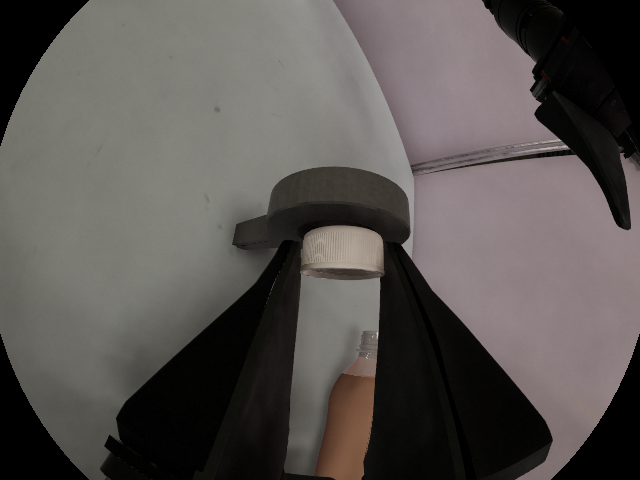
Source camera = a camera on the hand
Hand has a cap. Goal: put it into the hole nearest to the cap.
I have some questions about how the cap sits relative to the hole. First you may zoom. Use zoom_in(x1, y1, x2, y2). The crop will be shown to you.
zoom_in(250, 190, 450, 390)
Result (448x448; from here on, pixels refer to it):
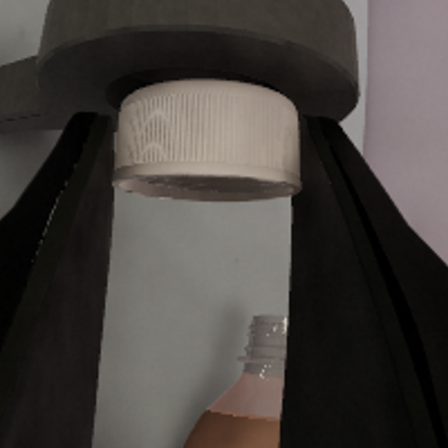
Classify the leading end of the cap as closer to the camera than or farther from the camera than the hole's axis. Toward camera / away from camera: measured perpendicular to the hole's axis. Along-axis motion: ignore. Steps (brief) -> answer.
Leading end at [209, 106], hole at [195, 104]
Gap along the axis ≈ 1.9 mm
Pushed straight in, it lands at [209, 96]
Its miss has a component of 9.0 px closer to the camera
Scale that way ≈ 1.98 px/mm
Offset = 9.0 / 1.98 = 4.5 mm
=> closer
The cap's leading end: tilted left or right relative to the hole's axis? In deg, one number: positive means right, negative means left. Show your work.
Leading end at [209, 106]
10 mm back along its center line: [207, 166]
If it were straight, that would be at [205, 165]
The difference has a component of 1.8 px right
At about 6.22 px/mm, that's 1.8 / 6.22 = 0.3 mm
Its rear end leans asin(0.3 / 10) = 2° that way, so its leading end points left
=> -2
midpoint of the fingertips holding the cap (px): [202, 183]
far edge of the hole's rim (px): [195, 130]
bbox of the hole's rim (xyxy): [104, 67, 288, 131]
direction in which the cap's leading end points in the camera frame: [0.06, -0.96, 0.28]
